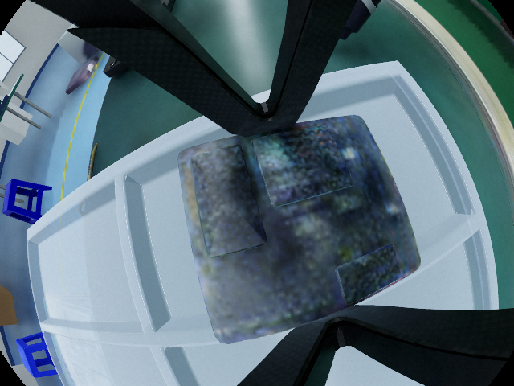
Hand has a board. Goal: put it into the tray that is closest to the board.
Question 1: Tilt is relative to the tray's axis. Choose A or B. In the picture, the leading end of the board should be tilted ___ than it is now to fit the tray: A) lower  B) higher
B
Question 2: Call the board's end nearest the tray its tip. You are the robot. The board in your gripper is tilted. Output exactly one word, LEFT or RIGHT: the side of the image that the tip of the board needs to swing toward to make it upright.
RIGHT
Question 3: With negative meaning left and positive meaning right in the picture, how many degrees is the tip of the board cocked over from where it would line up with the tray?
-10°
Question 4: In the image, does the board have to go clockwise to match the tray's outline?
No.
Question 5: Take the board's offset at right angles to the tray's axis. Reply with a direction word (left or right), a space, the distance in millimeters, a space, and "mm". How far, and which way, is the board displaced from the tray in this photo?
right 1.7 mm
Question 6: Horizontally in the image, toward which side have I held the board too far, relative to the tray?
The right.
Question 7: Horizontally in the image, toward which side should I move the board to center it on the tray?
The left.
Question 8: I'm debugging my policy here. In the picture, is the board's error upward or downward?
Downward
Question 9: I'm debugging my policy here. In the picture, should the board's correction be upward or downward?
Upward
